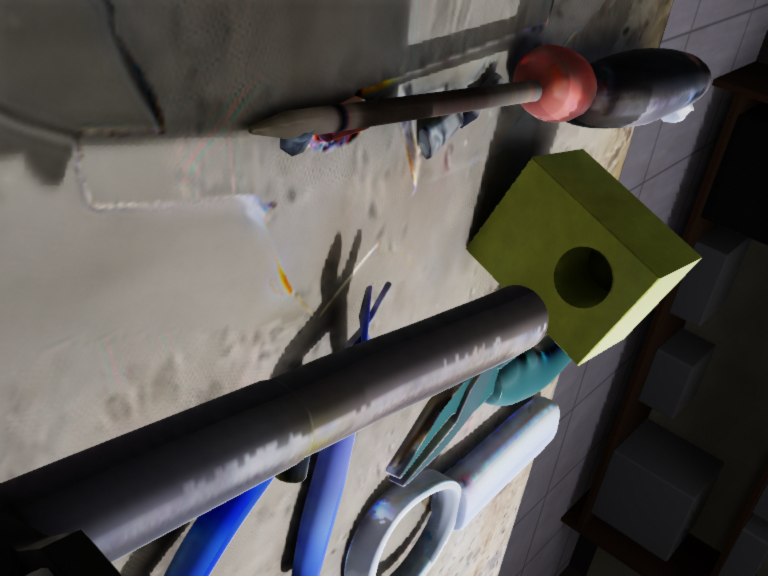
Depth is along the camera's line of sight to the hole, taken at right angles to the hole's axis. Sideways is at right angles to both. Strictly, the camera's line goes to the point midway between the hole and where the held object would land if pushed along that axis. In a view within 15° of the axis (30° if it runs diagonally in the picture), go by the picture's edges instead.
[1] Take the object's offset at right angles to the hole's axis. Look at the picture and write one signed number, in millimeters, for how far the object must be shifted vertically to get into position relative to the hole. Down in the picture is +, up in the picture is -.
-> -3.2 mm
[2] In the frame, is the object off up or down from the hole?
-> down
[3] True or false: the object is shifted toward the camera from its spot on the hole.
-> True
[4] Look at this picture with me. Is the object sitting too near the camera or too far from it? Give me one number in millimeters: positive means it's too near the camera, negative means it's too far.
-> +3.8 mm
